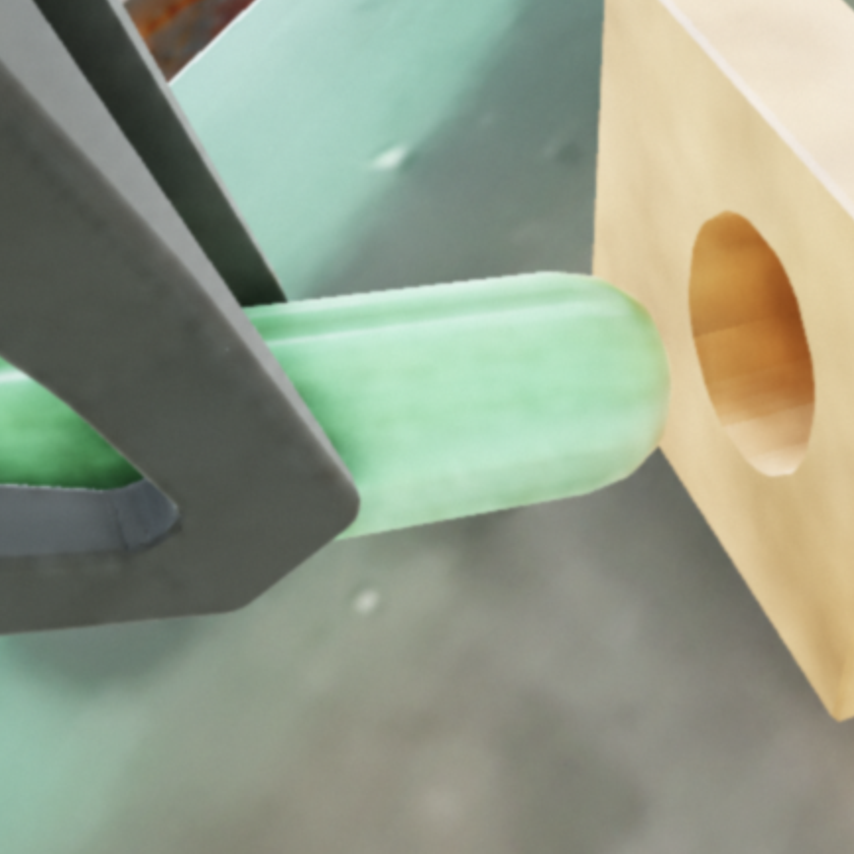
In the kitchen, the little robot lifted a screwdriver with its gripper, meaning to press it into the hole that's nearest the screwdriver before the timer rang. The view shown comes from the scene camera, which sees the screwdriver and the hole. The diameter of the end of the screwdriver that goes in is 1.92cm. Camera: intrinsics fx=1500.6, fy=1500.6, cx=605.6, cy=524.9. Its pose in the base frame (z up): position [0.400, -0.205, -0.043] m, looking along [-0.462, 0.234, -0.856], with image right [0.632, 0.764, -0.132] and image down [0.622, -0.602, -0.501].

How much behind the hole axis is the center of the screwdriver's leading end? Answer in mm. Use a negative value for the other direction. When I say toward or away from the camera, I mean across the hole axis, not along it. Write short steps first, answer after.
Leading end at x=654, y=370, hole at x=747, y=346
Gap along the axis ≈ 7.7 mm
Pushed straight in, it lands at x=732, y=351
Its miss has a component of 15.5 px away from the viewer
Scale that way ≈ 4.56 px/mm
Offset = 15.5 / 4.56 = 3.4 mm
Answer: 3.4

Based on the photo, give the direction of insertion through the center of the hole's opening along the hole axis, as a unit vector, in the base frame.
[0.28, 0.93, -0.24]

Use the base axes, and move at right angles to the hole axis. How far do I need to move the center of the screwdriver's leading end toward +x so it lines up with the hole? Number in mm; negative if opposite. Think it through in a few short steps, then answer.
Move toward the bottom of the picture ≈ -0.1 mm, along [0.71, -0.37, -0.59]
Move away from the viewer ≈ -3.4 mm, along [-0.64, -0.01, -0.77]
x: -0.1 × 0.71 + -3.4 × -0.64 = 2.1 mm
Answer: 2.1

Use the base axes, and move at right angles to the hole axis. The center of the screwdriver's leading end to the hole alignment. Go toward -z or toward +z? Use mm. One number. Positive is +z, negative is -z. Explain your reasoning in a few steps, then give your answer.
Move toward the bottom of the picture ≈ -0.1 mm, along [0.71, -0.37, -0.59]
Move away from the viewer ≈ -3.4 mm, along [-0.64, -0.01, -0.77]
z: -0.1 × -0.59 + -3.4 × -0.77 = 2.7 mm
Answer: 2.7

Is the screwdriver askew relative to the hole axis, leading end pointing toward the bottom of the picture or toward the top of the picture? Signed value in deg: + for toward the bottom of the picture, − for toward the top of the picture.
5

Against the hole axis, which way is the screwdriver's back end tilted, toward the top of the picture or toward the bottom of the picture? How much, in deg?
5 degrees up

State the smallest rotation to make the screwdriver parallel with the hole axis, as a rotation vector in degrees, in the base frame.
[7, -2, 1]

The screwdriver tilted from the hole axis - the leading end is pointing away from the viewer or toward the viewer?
Away

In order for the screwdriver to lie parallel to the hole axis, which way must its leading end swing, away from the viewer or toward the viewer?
Toward
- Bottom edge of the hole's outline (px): x=779, y=477
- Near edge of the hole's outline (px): x=806, y=331
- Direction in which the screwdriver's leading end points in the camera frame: [0.90, -0.18, 0.39]
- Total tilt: 7 degrees
